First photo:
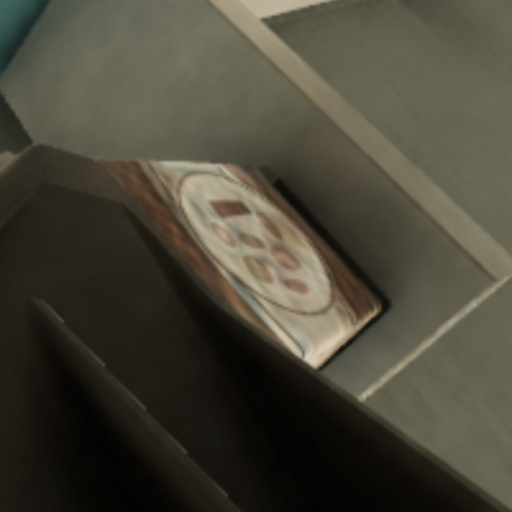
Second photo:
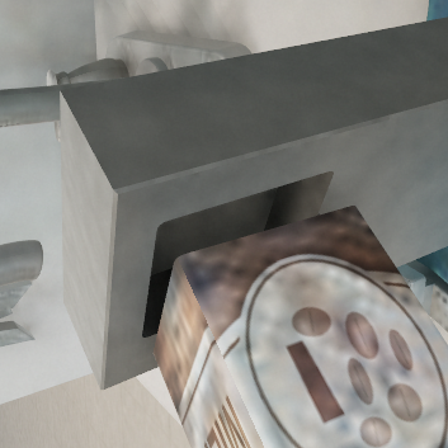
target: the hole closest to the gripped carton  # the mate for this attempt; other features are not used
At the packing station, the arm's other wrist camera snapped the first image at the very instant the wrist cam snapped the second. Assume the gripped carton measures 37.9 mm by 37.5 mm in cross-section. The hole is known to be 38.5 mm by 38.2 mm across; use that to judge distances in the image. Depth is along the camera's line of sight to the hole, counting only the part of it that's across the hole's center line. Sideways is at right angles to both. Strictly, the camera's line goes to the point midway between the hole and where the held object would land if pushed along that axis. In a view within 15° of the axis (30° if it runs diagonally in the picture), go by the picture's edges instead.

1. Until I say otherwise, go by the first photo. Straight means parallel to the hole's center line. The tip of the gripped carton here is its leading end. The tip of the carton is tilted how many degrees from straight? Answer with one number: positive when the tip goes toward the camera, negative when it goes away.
-4.8°

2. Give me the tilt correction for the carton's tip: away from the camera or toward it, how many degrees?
Toward the camera, 4.8°

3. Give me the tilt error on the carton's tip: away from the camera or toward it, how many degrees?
Away from the camera, 4.8°
